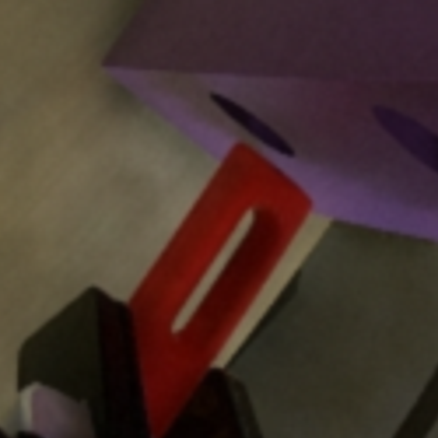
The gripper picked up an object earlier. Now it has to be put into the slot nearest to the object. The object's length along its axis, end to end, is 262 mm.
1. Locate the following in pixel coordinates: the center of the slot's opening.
(255, 126)
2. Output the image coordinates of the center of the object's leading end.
(281, 170)
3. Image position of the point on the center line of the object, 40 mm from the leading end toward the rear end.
(159, 351)
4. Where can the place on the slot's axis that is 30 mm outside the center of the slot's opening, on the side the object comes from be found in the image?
(177, 259)
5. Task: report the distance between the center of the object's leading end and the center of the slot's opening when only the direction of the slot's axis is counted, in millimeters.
6.6 mm
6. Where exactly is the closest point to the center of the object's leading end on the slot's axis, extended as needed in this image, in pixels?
(238, 155)
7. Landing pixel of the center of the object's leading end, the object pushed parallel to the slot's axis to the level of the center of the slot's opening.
(297, 140)
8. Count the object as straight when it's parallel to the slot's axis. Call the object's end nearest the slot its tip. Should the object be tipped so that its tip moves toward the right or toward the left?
Its tip should move toward the left.
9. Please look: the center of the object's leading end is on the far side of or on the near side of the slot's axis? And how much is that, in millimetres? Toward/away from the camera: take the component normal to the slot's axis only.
Unclear from this view: somewhere between 8.0 mm to the near side and 3.0 mm to the far side. I'd look again from closer, or from another side.
